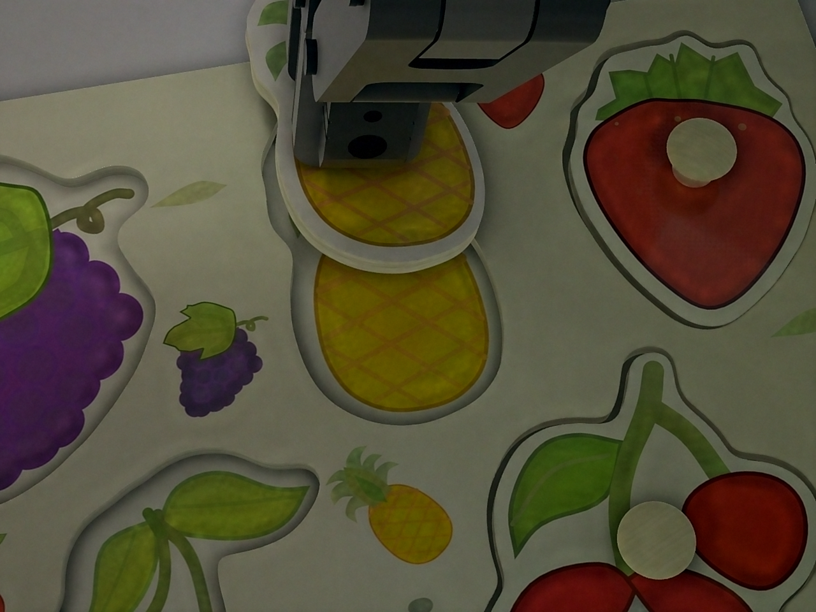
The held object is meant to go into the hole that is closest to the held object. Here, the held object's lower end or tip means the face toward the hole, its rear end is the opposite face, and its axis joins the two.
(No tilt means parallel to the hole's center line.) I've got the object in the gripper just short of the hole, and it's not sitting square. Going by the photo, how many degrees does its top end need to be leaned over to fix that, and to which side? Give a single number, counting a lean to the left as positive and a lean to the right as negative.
7°
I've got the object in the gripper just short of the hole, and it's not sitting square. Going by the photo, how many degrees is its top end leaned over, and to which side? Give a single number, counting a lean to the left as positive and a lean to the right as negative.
-7°
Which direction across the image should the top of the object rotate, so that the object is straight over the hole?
Left
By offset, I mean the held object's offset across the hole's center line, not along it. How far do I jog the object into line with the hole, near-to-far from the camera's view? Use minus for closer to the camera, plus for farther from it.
-20.4 mm
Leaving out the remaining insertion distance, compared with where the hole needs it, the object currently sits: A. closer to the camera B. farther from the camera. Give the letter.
B
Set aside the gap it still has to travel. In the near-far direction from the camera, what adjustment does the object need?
Move it nearer the camera.
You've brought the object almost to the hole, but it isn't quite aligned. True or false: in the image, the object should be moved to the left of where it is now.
False
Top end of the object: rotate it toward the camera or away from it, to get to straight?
Toward
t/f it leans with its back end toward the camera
false
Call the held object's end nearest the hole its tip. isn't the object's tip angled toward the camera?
yes
